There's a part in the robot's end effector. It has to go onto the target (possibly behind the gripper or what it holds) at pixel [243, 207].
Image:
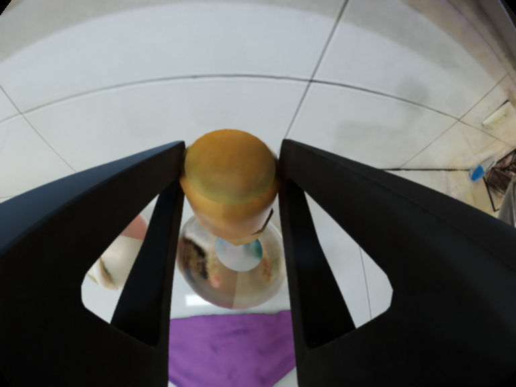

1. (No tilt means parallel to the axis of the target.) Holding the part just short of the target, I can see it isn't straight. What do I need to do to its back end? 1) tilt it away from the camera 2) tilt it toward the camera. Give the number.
2
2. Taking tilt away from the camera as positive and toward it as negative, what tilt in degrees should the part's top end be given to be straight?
-4°
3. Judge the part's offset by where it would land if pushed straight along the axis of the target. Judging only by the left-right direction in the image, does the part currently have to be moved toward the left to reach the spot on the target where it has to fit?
No
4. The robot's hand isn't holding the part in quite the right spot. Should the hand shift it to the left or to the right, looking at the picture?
It should shift it to the right.
